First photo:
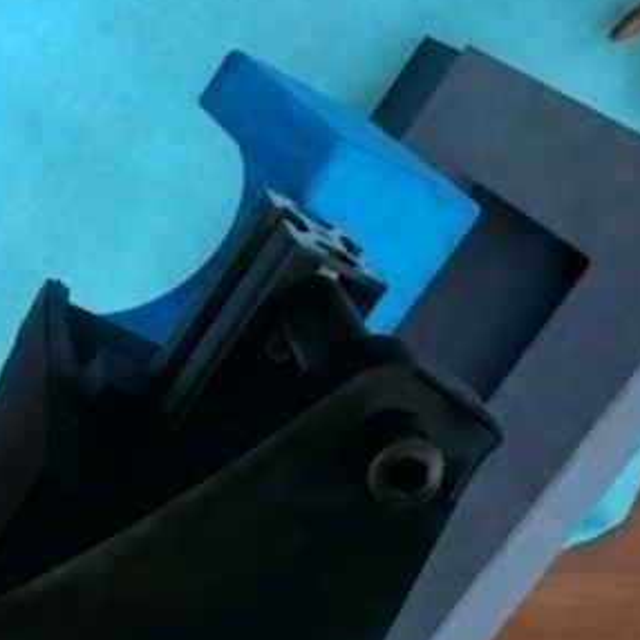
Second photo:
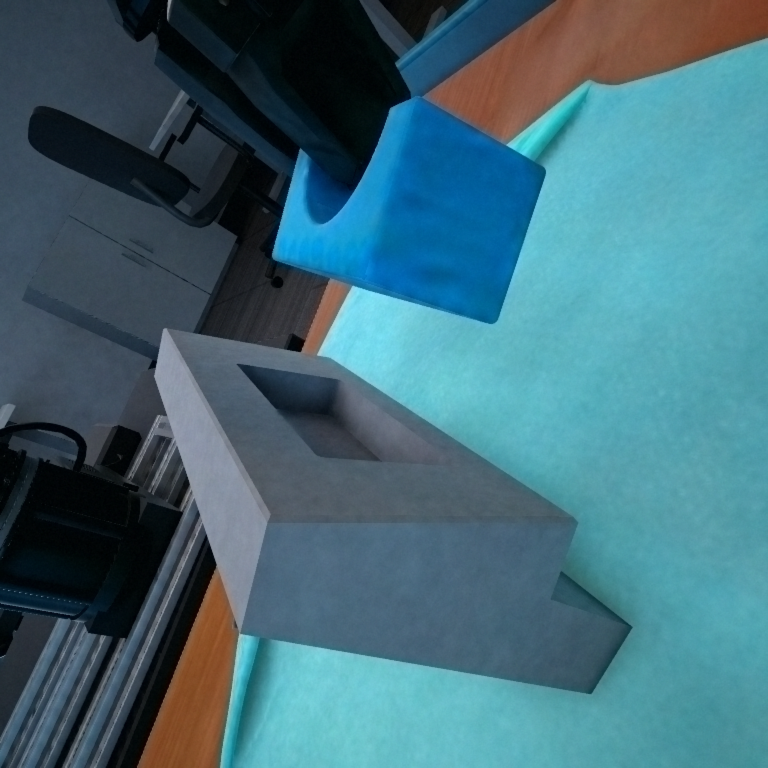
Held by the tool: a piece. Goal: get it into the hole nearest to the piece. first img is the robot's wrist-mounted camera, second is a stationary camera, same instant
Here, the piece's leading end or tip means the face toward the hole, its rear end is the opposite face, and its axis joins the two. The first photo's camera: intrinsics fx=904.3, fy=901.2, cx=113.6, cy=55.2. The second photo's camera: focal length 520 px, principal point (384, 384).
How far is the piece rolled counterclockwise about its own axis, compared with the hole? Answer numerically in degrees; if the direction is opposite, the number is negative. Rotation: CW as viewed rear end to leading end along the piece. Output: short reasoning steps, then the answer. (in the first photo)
Across its leading end, its midline runs from (201, 456) to (417, 156)
Matched to the hole, that would run from (203, 461) to (413, 153)
So it's rolled about 2° clockwise
Answer: -2
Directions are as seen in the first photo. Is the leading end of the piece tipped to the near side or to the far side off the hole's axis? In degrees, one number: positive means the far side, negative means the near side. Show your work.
If it were straight, the piece would be seen about 39° from end-on
It's seen about 42° from end-on
Its rear end leans 42 - 39 = 3° to the far side, so its leading end points to the near side
Answer: -3
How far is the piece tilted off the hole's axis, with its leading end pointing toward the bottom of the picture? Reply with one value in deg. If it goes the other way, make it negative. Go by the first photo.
0
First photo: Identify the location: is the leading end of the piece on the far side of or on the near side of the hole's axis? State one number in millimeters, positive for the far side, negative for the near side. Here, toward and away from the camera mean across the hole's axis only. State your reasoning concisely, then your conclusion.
The first photo: leading end at (305, 311), hole at (408, 352)
The second photo: leading end at (366, 287), hole at (332, 407)
Let g be the gap along the axis, d the offset away from the first photo's camera, and s the offset downward in the first photo
s ≈ -0.7 mm
In the first photo it looks 15.7 mm out along the axis: 0.55 g + 0.84 d = 15.7
In the second photo it looks 27.5 mm out along the axis: 0.97 g + 0.19 d + 0.16 s = 27.5
Solving: g = 28.5 mm, d = 0.1 mm
Answer: +0.1
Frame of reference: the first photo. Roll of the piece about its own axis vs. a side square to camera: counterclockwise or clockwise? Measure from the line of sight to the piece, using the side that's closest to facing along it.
Clockwise
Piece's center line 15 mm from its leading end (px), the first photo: (237, 287)
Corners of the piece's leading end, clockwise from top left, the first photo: (359, 112), (487, 210), (245, 533), (163, 391)
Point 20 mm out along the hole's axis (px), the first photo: (338, 328)
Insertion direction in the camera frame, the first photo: [0.74, 0.38, 0.56]
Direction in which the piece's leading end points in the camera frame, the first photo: [0.77, 0.38, 0.52]
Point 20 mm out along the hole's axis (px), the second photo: (353, 323)
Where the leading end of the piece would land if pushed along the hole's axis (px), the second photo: (334, 408)
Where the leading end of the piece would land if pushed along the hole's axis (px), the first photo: (408, 347)
